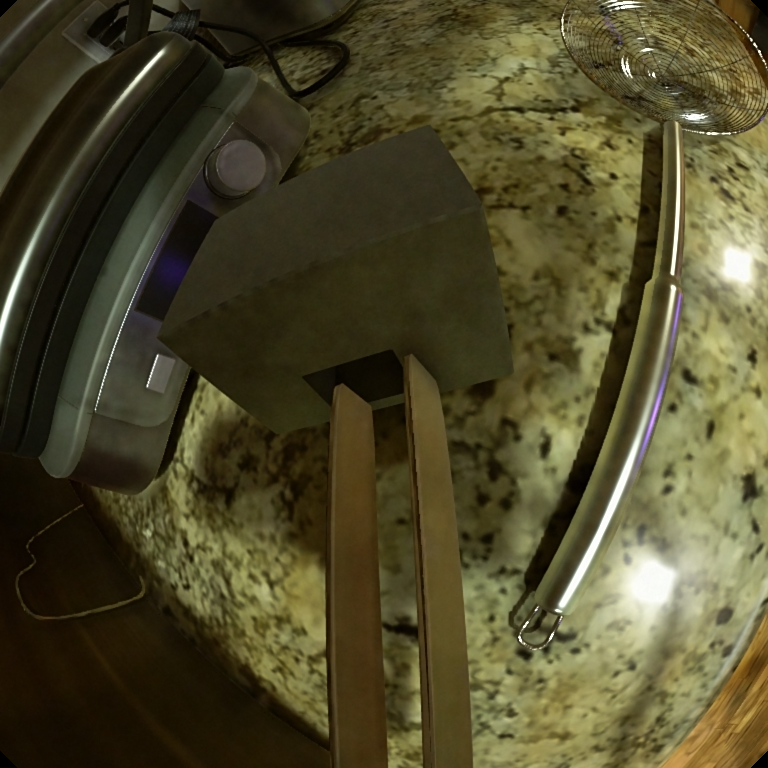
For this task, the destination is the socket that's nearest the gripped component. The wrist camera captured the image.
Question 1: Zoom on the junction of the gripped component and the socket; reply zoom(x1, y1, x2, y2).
zoom(200, 240, 600, 640)
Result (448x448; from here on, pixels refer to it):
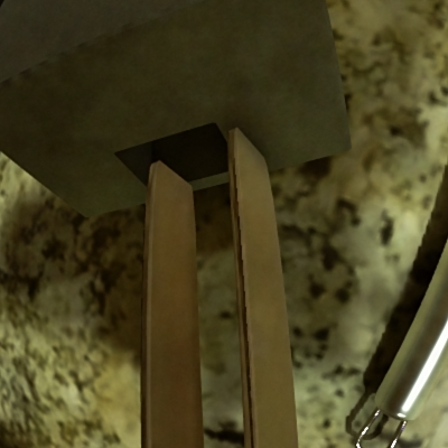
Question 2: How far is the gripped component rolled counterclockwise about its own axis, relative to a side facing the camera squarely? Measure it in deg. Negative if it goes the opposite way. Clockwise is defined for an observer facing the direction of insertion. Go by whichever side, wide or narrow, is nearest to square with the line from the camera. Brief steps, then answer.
Across its leading end, its midline runs from (168, 176) to (251, 143)
Square to the camera, that would run from (159, 163) to (257, 158)
So it's rolled about 31° counterclockwise
=> 31
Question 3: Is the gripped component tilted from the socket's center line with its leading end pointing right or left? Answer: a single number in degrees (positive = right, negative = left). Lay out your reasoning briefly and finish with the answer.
Leading end at (208, 160)
50 mm back along its center line: (217, 368)
If it were straight, that would be at (223, 368)
The difference has a component of 6.3 px left
At about 5.13 px/mm, that's 6.3 / 5.13 = 1.2 mm
Its tail end leans asin(1.2 / 50) = 1° that way, so its leading end points right
=> 1
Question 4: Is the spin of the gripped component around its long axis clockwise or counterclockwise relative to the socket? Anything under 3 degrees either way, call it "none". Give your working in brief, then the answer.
Across its leading end, its midline runs from (168, 176) to (251, 143)
Matched to the socket, that would run from (163, 172) to (255, 148)
So it's rolled about 11° counterclockwise
=> Counterclockwise
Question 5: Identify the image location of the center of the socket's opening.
(179, 160)
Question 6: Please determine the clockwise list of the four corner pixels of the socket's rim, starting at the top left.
(113, 152), (215, 121), (241, 167), (151, 191)
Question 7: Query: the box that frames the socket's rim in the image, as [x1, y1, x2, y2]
[113, 121, 241, 191]
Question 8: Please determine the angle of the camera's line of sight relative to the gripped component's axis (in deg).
54 degrees
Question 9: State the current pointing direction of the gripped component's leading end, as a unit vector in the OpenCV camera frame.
[-0.03, -0.80, 0.59]
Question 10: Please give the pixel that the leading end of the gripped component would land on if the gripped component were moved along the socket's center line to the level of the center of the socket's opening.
(207, 158)
